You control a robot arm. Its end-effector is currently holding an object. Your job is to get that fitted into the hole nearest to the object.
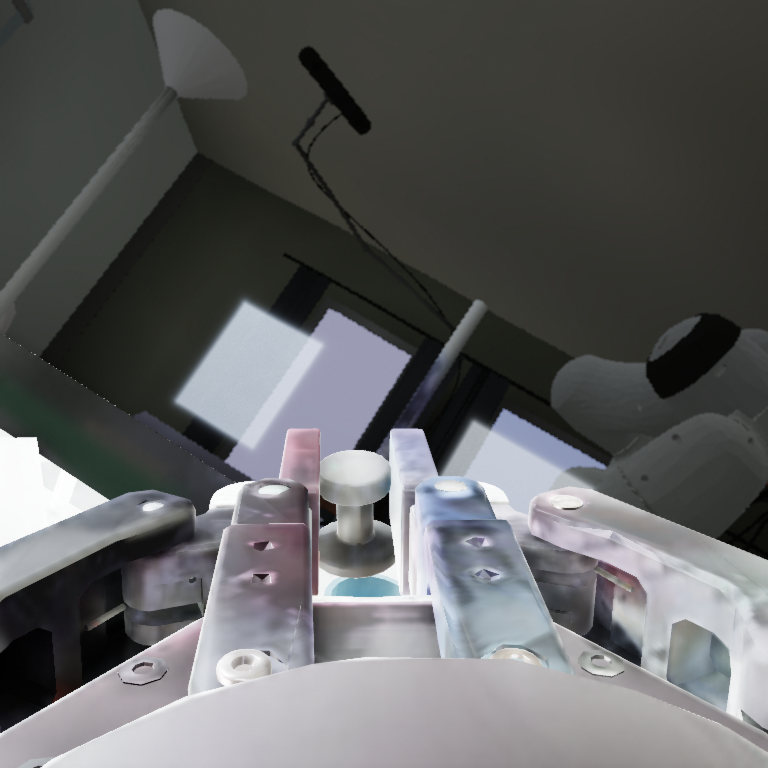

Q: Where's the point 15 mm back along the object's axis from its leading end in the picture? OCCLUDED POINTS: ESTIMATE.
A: [354, 494]
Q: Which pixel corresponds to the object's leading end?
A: [356, 552]
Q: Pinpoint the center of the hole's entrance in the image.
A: [373, 603]
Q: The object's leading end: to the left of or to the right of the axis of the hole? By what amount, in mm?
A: 6.4 mm left
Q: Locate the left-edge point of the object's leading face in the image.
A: [312, 550]
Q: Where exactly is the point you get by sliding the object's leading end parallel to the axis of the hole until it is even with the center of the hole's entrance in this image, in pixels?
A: [344, 609]
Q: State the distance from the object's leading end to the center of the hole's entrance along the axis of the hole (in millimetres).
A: 15.7
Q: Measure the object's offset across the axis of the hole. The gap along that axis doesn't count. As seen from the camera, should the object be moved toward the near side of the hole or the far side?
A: far
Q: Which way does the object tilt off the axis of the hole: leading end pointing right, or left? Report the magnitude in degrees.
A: 11.5 degrees right
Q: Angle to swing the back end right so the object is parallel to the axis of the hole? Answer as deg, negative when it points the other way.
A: 11.5
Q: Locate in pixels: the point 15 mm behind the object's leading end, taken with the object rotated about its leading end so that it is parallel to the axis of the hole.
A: [368, 495]
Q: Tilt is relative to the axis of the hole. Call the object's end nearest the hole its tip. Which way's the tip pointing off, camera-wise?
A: Away from the camera.
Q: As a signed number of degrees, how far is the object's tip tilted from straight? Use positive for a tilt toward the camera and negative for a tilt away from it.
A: -1.9°
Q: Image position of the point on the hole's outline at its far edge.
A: [378, 577]
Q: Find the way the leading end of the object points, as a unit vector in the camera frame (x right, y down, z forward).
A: [0.01, 0.92, 0.39]
